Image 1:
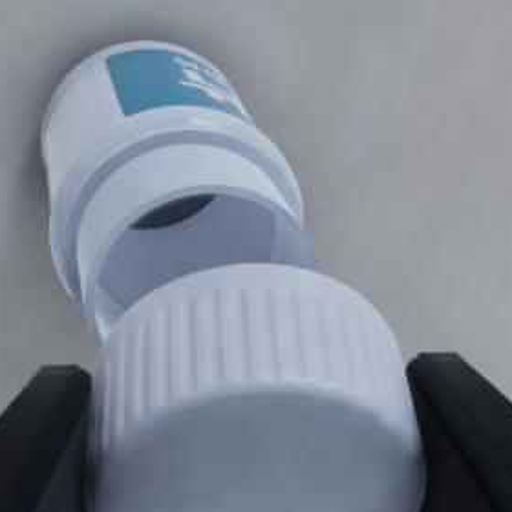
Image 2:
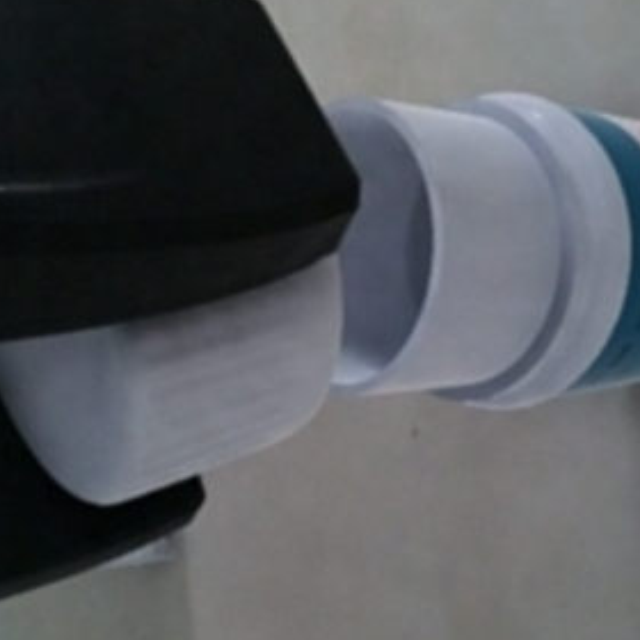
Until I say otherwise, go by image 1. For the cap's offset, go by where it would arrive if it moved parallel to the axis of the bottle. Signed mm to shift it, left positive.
1 mm
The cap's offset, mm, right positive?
1 mm
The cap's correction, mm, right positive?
-1 mm
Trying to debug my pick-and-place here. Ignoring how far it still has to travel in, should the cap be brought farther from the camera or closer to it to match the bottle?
Closer
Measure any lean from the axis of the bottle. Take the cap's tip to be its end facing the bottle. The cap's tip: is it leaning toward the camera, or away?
toward
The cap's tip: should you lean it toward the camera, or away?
away
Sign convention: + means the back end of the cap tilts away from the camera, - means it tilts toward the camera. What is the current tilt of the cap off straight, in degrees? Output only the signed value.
+11
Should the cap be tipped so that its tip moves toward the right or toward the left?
Its tip should move toward the left.
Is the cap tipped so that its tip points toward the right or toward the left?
Its tip points toward the right.
